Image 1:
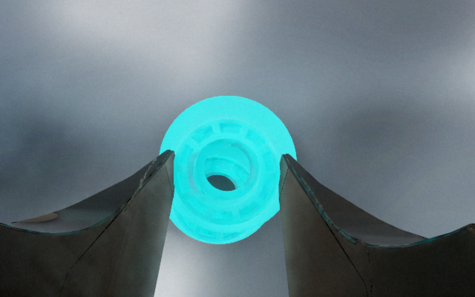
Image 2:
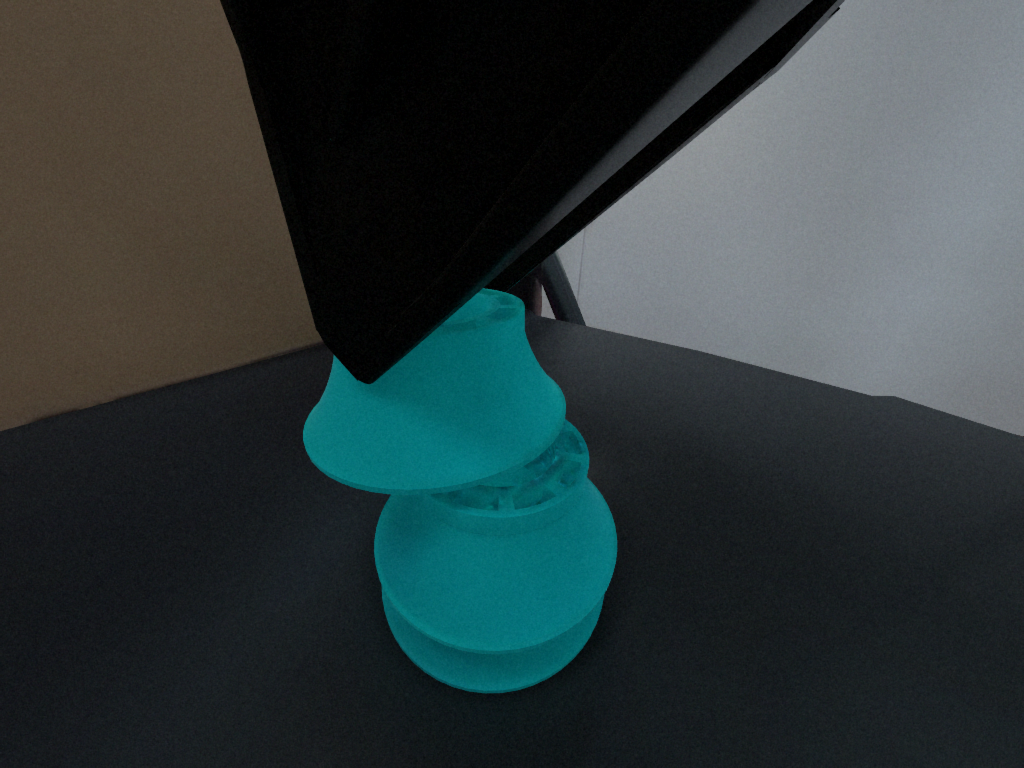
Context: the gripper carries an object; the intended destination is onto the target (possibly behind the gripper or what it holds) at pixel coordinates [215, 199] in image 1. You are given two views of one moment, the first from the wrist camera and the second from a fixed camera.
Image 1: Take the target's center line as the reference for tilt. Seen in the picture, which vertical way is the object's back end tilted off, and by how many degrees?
Up, 3°

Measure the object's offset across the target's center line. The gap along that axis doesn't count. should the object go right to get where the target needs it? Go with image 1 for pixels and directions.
no

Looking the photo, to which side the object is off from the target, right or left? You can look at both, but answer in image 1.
Right

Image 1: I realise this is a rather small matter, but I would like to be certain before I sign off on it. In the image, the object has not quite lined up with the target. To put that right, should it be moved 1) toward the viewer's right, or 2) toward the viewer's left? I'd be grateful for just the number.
2

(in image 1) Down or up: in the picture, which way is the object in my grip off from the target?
up

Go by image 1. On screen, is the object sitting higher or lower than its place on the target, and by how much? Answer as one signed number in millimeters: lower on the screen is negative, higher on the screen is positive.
+17.5 mm
